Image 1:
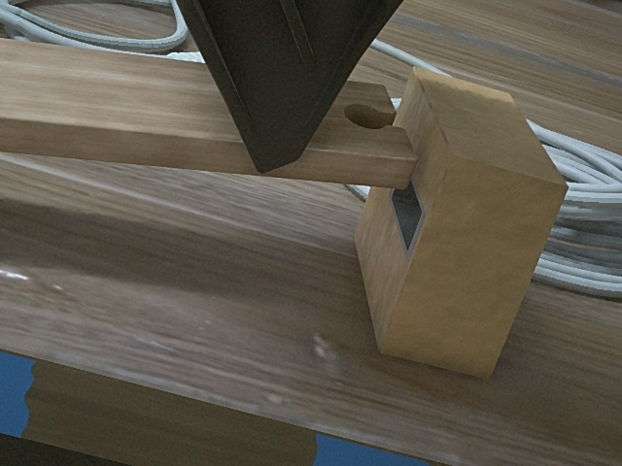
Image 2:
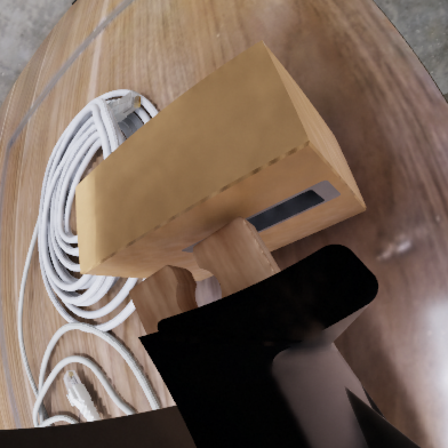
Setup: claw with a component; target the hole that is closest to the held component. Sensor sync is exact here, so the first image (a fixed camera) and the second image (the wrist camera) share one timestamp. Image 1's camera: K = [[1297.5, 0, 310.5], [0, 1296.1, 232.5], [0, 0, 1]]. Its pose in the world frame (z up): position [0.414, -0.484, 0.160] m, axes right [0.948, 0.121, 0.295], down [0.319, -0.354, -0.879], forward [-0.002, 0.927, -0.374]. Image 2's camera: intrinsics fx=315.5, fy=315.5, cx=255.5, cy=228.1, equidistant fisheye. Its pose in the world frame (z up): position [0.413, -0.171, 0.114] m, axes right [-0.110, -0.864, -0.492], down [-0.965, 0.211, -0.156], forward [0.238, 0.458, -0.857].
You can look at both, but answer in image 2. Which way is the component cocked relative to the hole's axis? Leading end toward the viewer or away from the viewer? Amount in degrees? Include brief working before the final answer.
Leading end at [188, 257]
10 mm back along its center line: [204, 289]
If it were straight, that would be at [196, 293]
The difference has a component of 0.3 px toward the viewer
At about 0.79 px/mm, that's 0.3 / 0.79 = 0.4 mm
Its rear end leans asin(0.4 / 10) = 2° that way, so its leading end points away from the viewer
Answer: 2° away
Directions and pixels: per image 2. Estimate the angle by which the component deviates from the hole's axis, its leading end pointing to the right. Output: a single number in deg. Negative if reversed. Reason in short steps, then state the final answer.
Leading end at [188, 257]
10 mm back along its center line: [204, 289]
If it were straight, that would be at [196, 293]
The difference has a component of 8.6 px to the right
At about 3.72 px/mm, that's 8.6 / 3.72 = 2.3 mm
Its rear end leans asin(2.3 / 10) = 13° that way, so its leading end points to the left
Answer: -13
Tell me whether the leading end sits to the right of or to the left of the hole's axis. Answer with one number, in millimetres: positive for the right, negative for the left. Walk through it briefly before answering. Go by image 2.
Leading end at [188, 257], hole at [258, 223]
Gap along the axis ≈ 5.8 mm
Pushed straight in, it lands at [184, 238]
Its miss has a component of 75.2 px to the left
Scale that way ≈ 3.51 px/mm
Offset = 75.2 / 3.51 = 21.4 mm
Answer: -21.4
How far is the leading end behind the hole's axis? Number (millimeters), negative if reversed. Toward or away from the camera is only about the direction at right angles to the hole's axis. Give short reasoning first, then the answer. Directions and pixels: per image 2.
Image 2: leading end at [188, 257], hole at [258, 223]
Image 1: leading end at [396, 135], hole at [405, 204]
Let g be the gap along the axis, d the offset away from image 2's camera, and s the offset to the right in image 2
s ≈ -21.4 mm
In image 2 it looks 3.5 mm out along the axis: 0.94 g + 0.33 d + 0.04 s = 3.5
In image 1 it looks -18.9 mm across the axis (down is positive): 0.62 d + 0.79 s = -18.9
Solving: g = 5.8 mm, d = -3.2 mm
Answer: -3.2
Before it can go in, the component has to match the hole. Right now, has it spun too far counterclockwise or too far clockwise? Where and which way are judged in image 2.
clockwise
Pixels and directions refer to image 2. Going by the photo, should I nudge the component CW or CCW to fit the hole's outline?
Nudge it 14° CCW.
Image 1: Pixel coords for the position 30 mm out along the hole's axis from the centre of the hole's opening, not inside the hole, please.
[307, 178]
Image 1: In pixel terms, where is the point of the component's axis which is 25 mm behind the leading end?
[316, 127]
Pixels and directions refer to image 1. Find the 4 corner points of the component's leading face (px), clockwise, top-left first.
[385, 83], [420, 159], [407, 191], [374, 114]
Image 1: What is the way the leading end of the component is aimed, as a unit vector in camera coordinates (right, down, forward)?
[0.94, 0.07, 0.33]
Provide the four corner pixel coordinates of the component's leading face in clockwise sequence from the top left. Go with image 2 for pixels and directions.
[126, 290], [240, 213], [253, 223], [149, 292]
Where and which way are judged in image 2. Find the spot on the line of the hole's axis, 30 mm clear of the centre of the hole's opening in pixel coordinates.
[287, 324]
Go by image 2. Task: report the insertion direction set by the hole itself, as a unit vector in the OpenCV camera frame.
[-0.27, -0.91, 0.32]
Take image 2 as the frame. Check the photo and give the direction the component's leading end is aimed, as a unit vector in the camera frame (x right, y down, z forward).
[-0.48, -0.81, 0.32]
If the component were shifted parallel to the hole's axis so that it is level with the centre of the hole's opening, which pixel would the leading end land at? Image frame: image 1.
[414, 141]
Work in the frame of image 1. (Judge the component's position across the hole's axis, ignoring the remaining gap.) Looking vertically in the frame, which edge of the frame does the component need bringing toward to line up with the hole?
The bottom edge
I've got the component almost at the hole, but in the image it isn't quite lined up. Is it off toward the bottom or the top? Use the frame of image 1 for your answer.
top
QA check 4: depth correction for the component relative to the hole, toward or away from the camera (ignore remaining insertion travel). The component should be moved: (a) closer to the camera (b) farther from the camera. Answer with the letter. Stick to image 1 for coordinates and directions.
a
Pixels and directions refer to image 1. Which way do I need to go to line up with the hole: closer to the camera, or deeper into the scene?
Closer to the camera.
